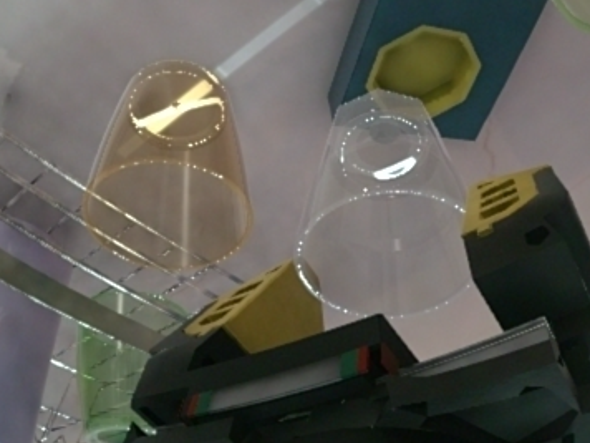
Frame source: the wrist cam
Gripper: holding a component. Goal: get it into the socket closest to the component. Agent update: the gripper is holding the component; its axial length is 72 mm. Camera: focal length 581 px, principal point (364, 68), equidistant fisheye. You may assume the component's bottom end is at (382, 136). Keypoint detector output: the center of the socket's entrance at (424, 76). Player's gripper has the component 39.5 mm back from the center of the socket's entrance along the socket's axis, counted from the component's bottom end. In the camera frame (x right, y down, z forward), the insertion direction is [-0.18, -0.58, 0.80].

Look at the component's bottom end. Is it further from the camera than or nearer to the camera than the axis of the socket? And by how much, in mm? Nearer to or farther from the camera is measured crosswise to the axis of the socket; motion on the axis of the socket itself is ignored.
Nearer, 10.2 mm
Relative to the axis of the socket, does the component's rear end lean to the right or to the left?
Left
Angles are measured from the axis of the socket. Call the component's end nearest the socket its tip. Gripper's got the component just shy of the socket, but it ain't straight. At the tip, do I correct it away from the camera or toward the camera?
Toward
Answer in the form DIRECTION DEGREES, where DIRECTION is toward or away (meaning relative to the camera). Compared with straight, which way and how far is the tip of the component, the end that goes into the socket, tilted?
away 11
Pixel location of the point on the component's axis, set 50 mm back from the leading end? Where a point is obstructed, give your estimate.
(388, 215)
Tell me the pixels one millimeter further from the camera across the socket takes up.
1.6
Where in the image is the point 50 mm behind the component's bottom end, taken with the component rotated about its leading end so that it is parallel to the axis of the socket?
(410, 227)
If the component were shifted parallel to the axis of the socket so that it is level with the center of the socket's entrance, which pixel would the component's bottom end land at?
(365, 81)
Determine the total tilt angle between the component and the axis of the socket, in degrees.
13°
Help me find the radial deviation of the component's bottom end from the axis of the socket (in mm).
29.4 mm
